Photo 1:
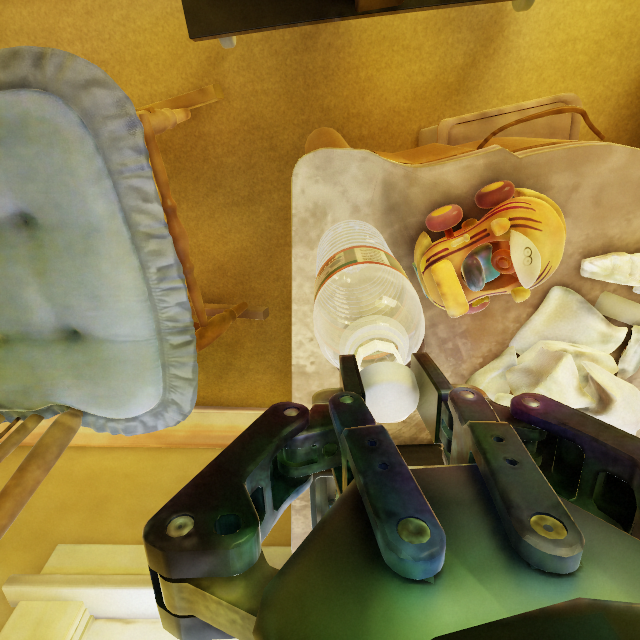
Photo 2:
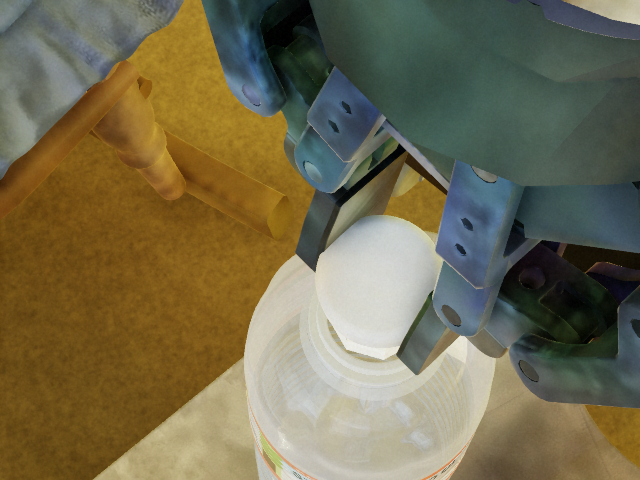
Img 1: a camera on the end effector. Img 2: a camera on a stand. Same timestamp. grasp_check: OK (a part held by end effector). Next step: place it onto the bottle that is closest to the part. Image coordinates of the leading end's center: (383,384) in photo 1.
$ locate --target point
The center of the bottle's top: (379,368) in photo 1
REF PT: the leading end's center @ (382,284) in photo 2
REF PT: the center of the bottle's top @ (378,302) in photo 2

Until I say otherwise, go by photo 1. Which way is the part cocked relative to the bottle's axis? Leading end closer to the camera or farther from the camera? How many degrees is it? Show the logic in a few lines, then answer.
Leading end at (383,384)
10 mm back along its center line: (387,402)
If it were straight, that would be at (387,398)
The difference has a component of 3.4 px farther from the camera
At about 1.91 px/mm, that's 3.4 / 1.91 = 1.8 mm
Its tail end leans asin(1.8 / 10) = 10° that way, so its leading end points closer to the camera
Answer: 10 degrees closer

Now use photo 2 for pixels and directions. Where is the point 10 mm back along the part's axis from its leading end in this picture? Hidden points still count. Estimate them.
(379,277)

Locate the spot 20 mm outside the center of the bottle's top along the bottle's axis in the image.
(383,275)

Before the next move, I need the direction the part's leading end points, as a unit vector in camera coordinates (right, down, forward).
[0.10, 0.19, 0.98]

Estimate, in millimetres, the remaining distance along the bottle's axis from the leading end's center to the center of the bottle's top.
13.0 mm

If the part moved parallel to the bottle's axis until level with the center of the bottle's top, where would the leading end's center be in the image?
(379,302)

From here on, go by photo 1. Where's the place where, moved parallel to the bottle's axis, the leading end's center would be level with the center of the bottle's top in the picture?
(379,368)
